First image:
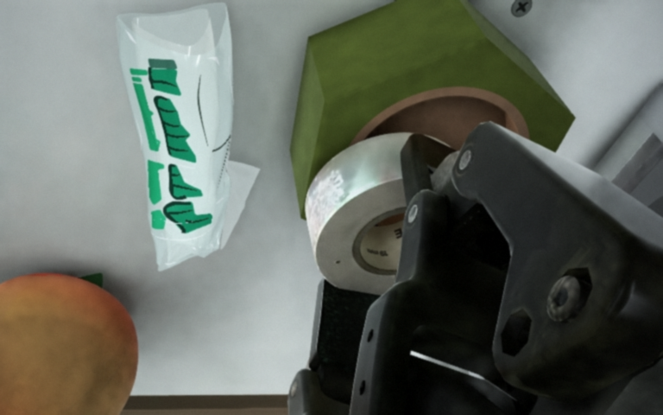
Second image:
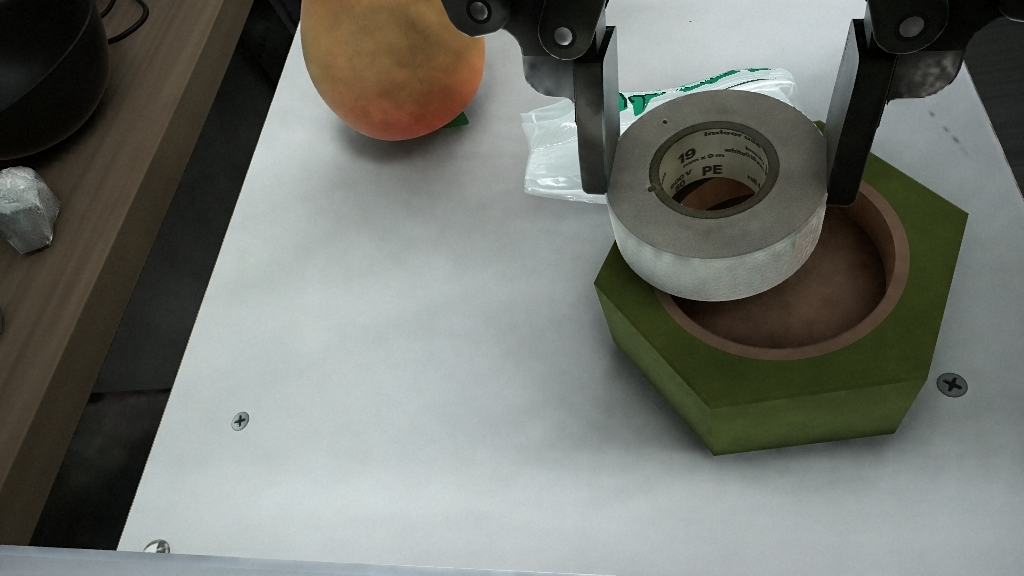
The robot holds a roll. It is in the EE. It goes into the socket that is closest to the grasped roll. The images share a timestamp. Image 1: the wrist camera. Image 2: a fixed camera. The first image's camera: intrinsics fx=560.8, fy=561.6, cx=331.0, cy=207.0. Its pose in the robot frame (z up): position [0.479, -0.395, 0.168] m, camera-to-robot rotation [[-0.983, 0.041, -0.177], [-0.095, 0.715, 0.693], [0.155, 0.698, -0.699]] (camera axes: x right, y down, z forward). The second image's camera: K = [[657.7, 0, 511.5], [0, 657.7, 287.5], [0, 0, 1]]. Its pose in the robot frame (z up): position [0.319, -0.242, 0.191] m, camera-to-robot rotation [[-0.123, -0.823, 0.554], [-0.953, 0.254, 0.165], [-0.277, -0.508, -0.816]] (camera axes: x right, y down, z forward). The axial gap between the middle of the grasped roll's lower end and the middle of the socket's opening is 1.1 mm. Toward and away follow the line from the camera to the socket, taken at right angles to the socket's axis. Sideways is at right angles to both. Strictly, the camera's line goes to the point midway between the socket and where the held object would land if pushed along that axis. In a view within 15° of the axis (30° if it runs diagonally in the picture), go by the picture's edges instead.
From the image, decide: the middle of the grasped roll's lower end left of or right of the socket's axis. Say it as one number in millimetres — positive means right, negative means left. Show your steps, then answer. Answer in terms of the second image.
Leading end at (713, 214), socket at (770, 249)
Gap along the axis ≈ 1.1 mm
Pushed straight in, it lands at (713, 217)
Its miss has a component of 57.3 px left
Scale that way ≈ 3.96 px/mm
Offset = 57.3 / 3.96 = 14.5 mm
=> -14.5

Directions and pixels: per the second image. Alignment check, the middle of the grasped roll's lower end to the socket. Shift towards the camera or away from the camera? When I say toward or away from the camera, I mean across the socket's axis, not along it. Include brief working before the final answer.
The second image: leading end at (713, 214), socket at (770, 249)
The first image: leading end at (386, 198), socket at (434, 170)
Let g be the gap along the axis, d the offset away from the second image's camera, and s the offset to the right in the second image
s ≈ -14.5 mm
In the second image it looks 8.6 mm out along the axis: 0.56 g + 0.83 d + 0.06 s = 8.6
In the first image it looks 2.1 mm out along the axis: 0.71 g - 0.52 d - 0.47 s = 2.1
Solving: g = 1.1 mm, d = 10.6 mm
=> towards
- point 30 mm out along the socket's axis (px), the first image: (463, 239)
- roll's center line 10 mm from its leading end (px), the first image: (393, 219)
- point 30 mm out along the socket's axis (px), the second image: (776, 174)
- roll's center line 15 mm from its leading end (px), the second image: (712, 180)
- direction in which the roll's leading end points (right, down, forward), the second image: [0.27, 0.50, 0.83]
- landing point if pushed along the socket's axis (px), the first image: (385, 196)
